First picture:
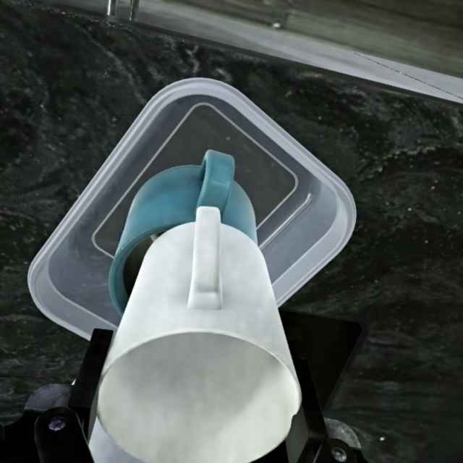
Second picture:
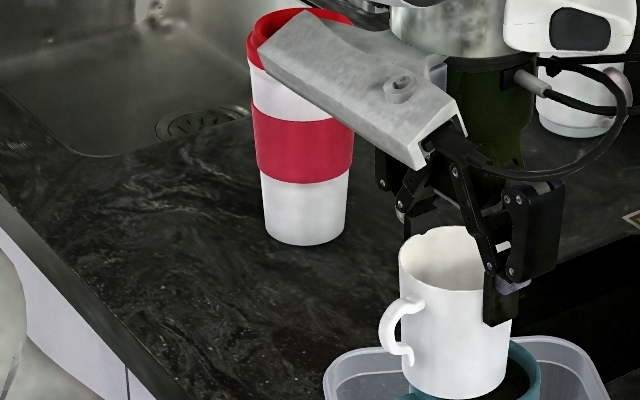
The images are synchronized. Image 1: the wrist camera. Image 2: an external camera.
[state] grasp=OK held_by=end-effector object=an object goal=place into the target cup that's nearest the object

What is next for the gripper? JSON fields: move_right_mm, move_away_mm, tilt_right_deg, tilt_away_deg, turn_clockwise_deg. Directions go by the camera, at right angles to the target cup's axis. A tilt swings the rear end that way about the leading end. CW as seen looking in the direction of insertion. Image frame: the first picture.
{"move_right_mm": -9.2, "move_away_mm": 10.4, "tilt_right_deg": 0, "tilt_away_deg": 1, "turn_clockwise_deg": 0}
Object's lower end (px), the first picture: x=204, y=276
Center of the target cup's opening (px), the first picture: x=186, y=290
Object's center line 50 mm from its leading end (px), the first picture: x=201, y=343
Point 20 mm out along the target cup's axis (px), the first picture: x=183, y=314
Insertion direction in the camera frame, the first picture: [-0.03, -0.48, 0.88]
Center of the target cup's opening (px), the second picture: x=475, y=368
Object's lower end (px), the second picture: x=453, y=367
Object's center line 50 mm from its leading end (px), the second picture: x=456, y=302
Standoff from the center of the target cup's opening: 1.2 mm
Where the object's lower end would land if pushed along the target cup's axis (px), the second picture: x=453, y=368
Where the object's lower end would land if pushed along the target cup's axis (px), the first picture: x=204, y=275
